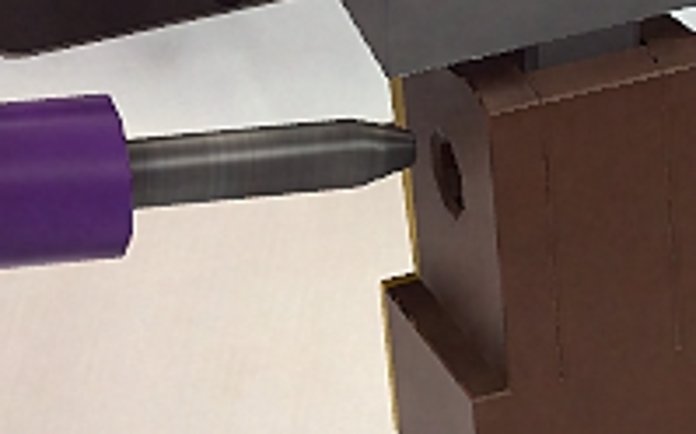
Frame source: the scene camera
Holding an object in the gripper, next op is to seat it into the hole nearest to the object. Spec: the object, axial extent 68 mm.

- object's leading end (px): (413, 147)
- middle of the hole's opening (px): (447, 173)
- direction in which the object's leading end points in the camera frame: [0.96, -0.12, 0.27]
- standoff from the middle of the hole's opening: 2.6 mm
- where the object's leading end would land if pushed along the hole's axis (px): (437, 141)
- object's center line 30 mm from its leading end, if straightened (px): (127, 217)
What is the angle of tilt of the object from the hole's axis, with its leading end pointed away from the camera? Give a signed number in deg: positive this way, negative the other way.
-2
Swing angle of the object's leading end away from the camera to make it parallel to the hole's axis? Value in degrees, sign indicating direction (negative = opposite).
2
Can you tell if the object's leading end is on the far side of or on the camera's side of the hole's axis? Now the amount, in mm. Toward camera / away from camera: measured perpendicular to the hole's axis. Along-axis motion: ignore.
far side, 0.8 mm
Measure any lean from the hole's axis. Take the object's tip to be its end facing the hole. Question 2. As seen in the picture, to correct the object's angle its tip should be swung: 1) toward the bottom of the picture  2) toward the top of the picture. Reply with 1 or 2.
2
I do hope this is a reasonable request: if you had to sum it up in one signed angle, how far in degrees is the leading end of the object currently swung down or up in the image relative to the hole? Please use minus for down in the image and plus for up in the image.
-8°
